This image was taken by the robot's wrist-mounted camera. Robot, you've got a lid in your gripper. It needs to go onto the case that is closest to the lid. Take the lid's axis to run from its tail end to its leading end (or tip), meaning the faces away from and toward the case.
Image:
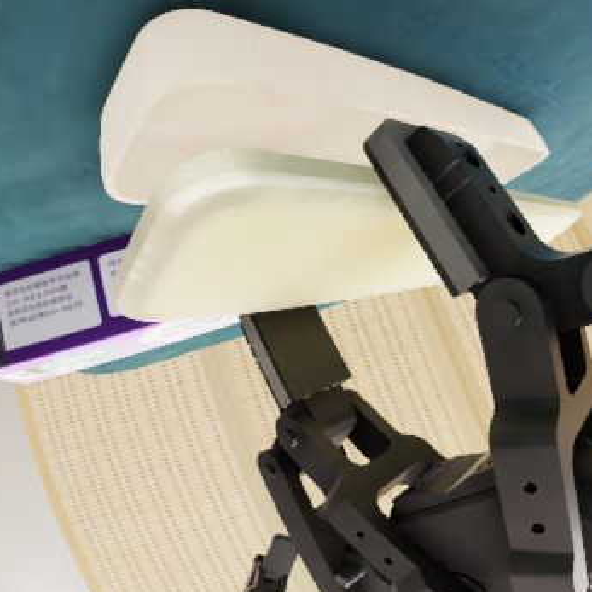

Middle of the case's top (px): (408, 167)

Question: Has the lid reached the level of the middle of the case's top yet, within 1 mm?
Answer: No
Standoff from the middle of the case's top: 2.65 cm
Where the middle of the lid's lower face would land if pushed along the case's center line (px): (408, 167)
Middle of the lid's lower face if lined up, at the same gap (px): (440, 237)

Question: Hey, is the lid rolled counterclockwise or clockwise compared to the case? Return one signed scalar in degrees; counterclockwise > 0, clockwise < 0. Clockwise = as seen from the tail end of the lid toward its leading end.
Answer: -2

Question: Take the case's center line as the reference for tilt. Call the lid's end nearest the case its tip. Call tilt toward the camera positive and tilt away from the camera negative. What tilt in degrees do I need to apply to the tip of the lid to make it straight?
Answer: +7°

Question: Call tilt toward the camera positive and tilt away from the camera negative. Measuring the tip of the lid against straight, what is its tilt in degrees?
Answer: -7°

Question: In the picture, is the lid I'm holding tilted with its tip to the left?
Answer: Yes

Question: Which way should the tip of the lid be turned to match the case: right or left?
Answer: Right
